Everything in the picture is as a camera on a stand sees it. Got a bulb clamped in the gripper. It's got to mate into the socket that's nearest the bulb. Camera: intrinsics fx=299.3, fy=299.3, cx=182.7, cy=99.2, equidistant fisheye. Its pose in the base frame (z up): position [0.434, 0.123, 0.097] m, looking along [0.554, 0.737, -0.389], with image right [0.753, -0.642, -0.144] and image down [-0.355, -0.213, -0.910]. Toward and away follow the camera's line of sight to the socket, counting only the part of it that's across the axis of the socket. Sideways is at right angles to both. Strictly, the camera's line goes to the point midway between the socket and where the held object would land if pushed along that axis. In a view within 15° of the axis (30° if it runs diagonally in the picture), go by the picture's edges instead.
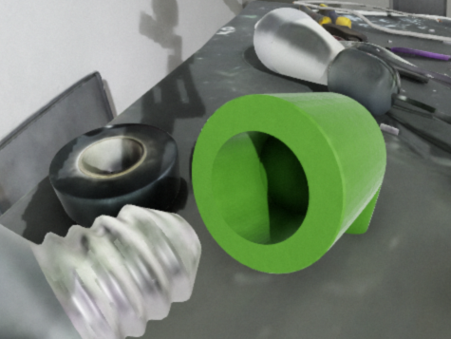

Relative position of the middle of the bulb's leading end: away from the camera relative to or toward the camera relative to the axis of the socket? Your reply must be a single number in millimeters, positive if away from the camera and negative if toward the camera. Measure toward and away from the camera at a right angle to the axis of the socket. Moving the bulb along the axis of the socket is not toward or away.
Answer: -13.5
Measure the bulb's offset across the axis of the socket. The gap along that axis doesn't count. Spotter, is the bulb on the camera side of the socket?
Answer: Yes
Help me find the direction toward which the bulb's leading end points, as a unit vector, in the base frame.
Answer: [0.99, 0.01, -0.12]
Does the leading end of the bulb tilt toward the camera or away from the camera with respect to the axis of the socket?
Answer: toward
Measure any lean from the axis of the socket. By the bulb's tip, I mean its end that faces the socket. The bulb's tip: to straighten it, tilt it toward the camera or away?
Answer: Away, by 9°.
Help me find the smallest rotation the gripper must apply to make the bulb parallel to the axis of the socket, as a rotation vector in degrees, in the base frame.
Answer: [0, 13, -1]
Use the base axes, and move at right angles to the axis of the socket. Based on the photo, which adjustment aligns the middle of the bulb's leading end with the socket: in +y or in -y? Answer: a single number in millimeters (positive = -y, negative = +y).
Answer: -11.6
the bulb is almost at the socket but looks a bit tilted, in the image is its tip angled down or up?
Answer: its tip is angled up.
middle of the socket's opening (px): (254, 189)
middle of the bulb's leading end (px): (188, 232)
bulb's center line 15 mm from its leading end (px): (101, 282)
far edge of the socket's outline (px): (216, 206)
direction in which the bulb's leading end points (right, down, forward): [0.76, -0.25, 0.60]
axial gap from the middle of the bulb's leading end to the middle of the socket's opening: 34.6 mm
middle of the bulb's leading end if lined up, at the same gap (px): (142, 231)
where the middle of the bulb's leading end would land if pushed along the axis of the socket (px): (298, 180)
